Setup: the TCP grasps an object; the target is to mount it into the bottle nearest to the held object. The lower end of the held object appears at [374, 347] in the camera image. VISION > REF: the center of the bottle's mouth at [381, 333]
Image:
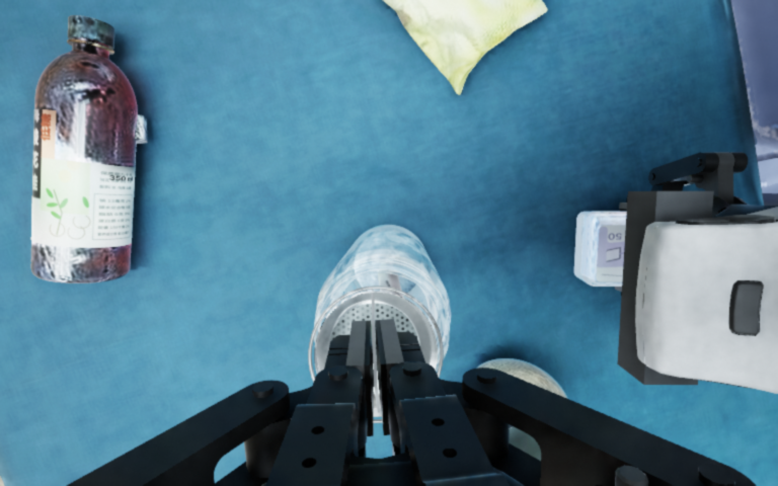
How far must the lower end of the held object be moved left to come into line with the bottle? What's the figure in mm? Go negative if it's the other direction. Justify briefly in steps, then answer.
Leading end at [374, 347], bottle at [381, 333]
Gap along the axis ≈ 12.8 mm
Pushed straight in, it lands at [375, 337]
Its miss has a component of 5.4 px left
Scale that way ≈ 2.31 px/mm
Offset = 5.4 / 2.31 = 2.3 mm
Answer: -2.3

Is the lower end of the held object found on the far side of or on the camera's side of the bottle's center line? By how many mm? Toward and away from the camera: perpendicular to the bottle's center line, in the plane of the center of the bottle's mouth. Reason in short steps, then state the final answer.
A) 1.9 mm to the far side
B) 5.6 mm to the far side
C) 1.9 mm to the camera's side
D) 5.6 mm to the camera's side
Leading end at [374, 347], bottle at [381, 333]
Gap along the axis ≈ 12.8 mm
Pushed straight in, it lands at [375, 337]
Its miss has a component of 4.2 px away from the camera
Scale that way ≈ 2.23 px/mm
Offset = 4.2 / 2.23 = 1.9 mm
Answer: A

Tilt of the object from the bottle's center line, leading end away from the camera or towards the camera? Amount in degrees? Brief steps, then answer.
Leading end at [374, 347]
10 mm back along its center line: [376, 352]
If it were straight, that would be at [373, 357]
The difference has a component of 4.9 px towards the camera
At about 2.51 px/mm, that's 4.9 / 2.51 = 2.0 mm
Its back end leans asin(2.0 / 10) = 12° that way, so its leading end points away from the camera
Answer: away, 12°

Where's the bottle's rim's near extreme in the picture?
[388, 273]

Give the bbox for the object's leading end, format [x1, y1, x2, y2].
[319, 293, 427, 403]

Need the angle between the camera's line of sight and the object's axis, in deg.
10°

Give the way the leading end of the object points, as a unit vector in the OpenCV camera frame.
[-0.10, 0.07, 0.99]
